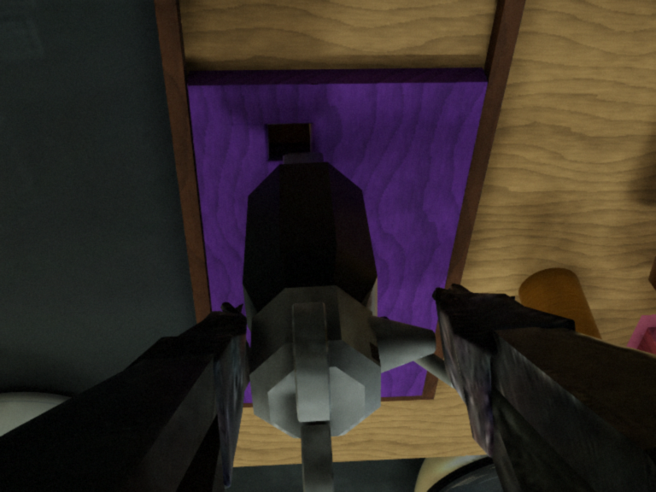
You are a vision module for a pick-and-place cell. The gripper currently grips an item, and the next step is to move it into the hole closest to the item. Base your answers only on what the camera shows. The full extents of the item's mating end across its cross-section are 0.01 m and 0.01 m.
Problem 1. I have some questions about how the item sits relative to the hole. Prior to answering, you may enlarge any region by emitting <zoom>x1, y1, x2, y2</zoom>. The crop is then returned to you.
<zoom>230, 110, 420, 300</zoom>
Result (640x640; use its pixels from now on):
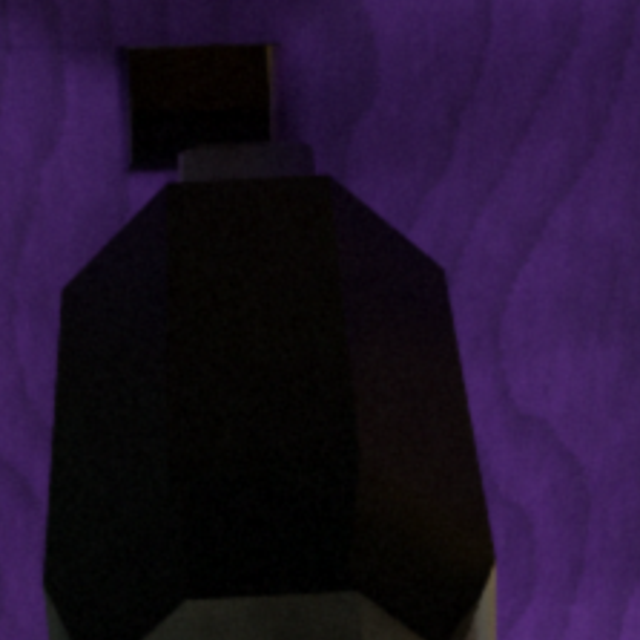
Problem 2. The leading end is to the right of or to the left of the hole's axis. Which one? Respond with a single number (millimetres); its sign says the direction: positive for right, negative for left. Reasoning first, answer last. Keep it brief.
Leading end at (247, 183), hole at (202, 112)
Gap along the axis ≈ 3.3 mm
Pushed straight in, it lands at (245, 155)
Its miss has a component of 40.4 px right
Scale that way ≈ 13.01 px/mm
Offset = 40.4 / 13.01 = 3.1 mm
Final answer: 3.1
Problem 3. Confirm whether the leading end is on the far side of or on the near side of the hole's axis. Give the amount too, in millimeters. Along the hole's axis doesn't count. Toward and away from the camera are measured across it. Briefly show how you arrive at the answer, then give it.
Leading end at (247, 183), hole at (202, 112)
Gap along the axis ≈ 3.3 mm
Pushed straight in, it lands at (245, 155)
Its miss has a component of 45.3 px to the far side
Scale that way ≈ 10.27 px/mm
Offset = 45.3 / 10.27 = 4.4 mm
Final answer: far side, 4.4 mm
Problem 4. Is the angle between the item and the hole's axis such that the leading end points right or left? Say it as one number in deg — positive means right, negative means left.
1
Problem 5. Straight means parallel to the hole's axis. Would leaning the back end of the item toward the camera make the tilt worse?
Yes
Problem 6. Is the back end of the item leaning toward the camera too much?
Yes
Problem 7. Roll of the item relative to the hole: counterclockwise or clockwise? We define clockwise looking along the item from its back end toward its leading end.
counterclockwise
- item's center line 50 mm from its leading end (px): (269, 565)
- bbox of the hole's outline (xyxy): [123, 49, 280, 173]
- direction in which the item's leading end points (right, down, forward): [-0.05, -0.55, 0.83]
